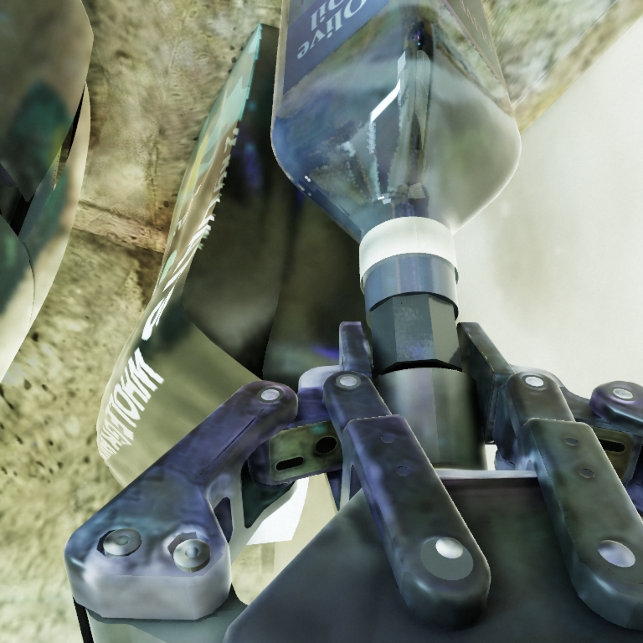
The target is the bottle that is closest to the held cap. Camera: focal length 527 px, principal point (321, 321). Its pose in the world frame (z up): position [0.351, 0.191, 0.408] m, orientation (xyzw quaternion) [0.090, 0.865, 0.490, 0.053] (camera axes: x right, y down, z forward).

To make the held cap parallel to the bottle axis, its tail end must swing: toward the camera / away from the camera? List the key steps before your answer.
Leading end at (419, 388)
10 mm back along its center line: (422, 422)
If it were straight, that would be at (422, 421)
The difference has a component of 0.7 px away from the camera
At about 1.23 px/mm, that's 0.7 / 1.23 = 0.6 mm
Its tail end leans asin(0.6 / 10) = 3° that way, so its leading end points toward the camera
Answer: Toward
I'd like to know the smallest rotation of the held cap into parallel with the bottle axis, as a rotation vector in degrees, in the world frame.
[3, -1, 0]
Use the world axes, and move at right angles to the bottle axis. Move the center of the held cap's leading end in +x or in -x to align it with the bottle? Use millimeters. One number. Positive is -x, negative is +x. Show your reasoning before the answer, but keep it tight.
Move right ≈ -0.2 mm, along [-1.00, 0.01, 0.00]
Move away from the camera ≈ -0.3 mm, along [0.01, 1.00, 0.00]
x: -0.2 × -1.0 + -0.3 × 0.01 = 0.2 mm
Answer: -0.2
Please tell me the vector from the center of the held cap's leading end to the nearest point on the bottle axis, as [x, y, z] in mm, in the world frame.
[0.2, -0.3, 0.0]
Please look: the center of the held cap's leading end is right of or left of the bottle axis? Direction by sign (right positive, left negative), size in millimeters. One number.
0.2
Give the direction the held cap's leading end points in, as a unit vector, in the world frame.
[-0.02, -0.05, -1.00]
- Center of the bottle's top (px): (418, 379)
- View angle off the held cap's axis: 70 degrees
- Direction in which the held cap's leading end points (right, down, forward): [0.01, -0.89, 0.46]
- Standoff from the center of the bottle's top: 2.9 mm
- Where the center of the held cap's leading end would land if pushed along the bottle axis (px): (418, 379)
